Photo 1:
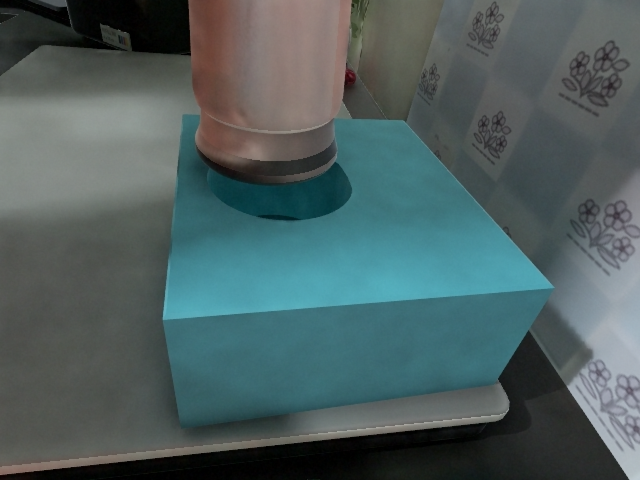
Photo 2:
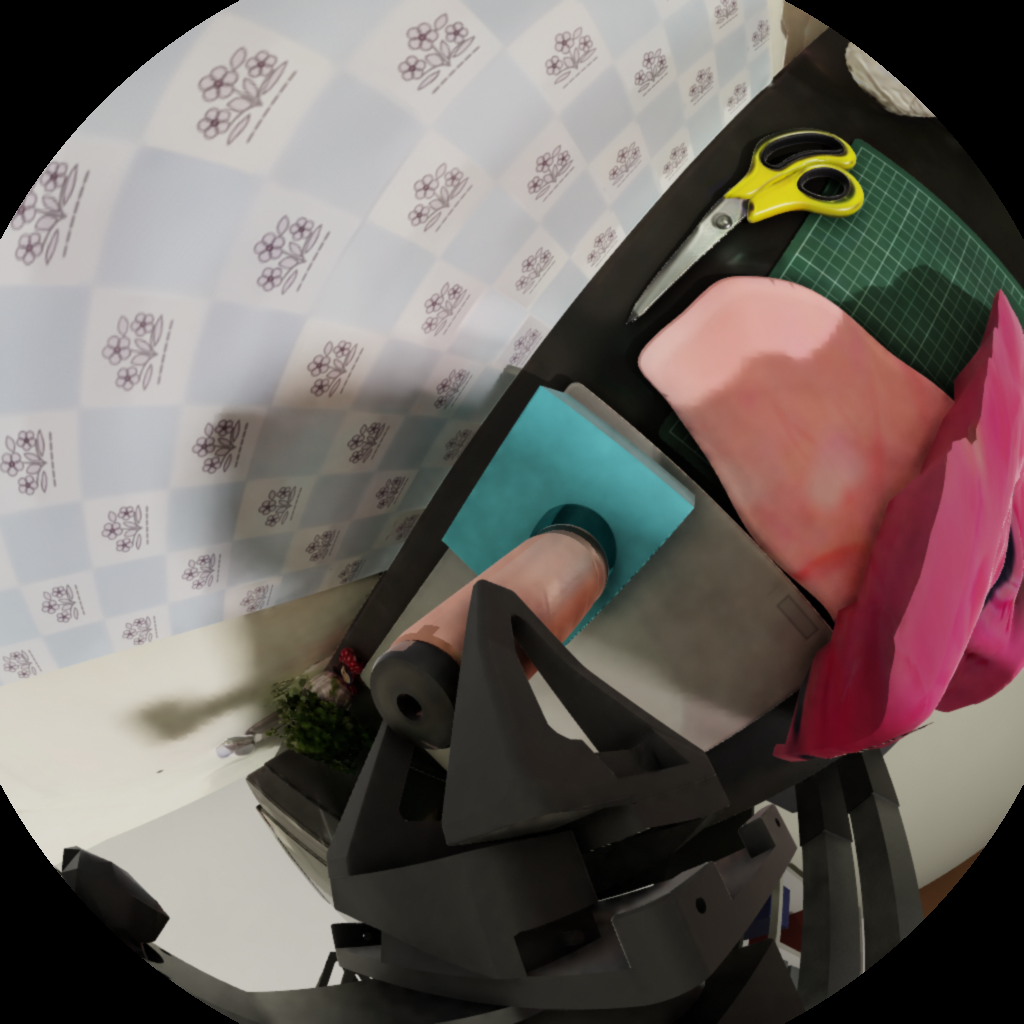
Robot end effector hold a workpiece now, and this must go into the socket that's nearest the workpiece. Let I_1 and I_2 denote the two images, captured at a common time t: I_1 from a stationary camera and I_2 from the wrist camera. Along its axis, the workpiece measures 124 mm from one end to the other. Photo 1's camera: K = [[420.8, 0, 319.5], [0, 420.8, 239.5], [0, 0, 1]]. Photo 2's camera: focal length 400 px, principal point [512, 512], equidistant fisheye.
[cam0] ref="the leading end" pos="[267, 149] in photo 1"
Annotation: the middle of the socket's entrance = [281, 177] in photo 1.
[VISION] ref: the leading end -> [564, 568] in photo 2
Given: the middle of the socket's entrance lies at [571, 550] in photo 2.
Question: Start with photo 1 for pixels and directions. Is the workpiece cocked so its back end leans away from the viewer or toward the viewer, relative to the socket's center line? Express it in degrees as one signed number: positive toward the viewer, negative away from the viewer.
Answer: 1

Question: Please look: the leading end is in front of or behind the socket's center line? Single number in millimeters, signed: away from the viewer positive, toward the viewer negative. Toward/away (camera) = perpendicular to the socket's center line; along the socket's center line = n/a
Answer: 6.3

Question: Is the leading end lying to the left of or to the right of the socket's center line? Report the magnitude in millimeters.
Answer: left, 5.0 mm

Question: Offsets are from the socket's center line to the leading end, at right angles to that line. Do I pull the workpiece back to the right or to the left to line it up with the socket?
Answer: right

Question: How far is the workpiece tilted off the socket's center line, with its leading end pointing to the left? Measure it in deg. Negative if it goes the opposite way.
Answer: -1

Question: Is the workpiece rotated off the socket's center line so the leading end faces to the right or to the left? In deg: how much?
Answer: right, 1 deg
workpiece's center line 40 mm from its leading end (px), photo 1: [271, 16]
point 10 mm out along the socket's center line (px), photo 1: [283, 149]
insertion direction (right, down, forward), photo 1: [-0.11, 0.79, 0.61]
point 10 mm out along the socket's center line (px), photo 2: [564, 555]
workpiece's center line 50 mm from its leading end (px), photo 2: [525, 604]
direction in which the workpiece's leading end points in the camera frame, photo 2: [0.43, -0.17, 0.88]
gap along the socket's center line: 6.5 mm
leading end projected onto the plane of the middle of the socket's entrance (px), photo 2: [568, 564]
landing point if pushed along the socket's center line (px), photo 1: [266, 167]

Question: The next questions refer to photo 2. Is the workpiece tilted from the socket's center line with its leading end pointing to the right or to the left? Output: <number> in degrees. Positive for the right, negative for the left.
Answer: -1

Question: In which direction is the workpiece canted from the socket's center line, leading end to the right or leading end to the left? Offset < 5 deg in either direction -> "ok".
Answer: ok
